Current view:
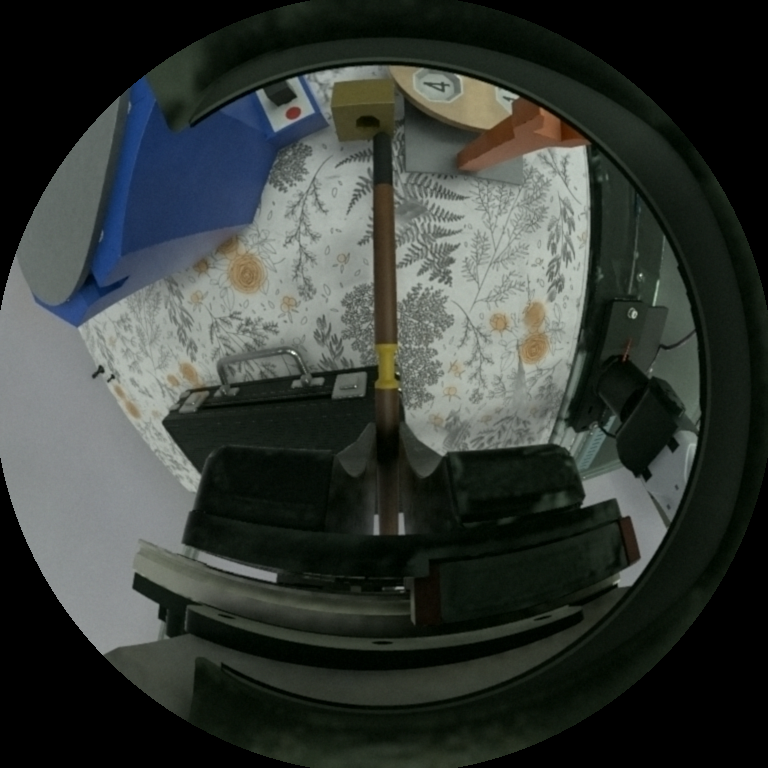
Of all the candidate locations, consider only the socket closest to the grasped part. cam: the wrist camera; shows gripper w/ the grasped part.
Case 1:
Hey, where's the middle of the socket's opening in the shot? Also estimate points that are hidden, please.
(367, 123)
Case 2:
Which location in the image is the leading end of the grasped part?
(382, 135)
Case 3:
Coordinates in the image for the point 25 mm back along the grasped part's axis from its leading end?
(382, 160)
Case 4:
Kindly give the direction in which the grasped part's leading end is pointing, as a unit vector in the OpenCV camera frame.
[-0.02, -1.00, -0.10]
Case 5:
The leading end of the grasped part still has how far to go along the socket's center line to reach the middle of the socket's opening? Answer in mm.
2.3 mm
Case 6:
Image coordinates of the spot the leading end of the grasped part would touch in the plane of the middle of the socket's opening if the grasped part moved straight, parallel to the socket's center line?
(382, 133)
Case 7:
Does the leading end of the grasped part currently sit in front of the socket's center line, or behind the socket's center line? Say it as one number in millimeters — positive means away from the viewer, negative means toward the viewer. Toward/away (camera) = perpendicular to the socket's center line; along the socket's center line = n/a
+10.4
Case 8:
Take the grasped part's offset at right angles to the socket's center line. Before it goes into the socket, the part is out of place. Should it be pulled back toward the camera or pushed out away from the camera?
Pulled back
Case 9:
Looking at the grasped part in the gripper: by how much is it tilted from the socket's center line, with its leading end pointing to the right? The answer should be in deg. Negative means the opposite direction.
0
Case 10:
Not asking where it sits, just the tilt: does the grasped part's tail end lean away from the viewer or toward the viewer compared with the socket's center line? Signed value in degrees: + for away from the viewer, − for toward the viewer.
0
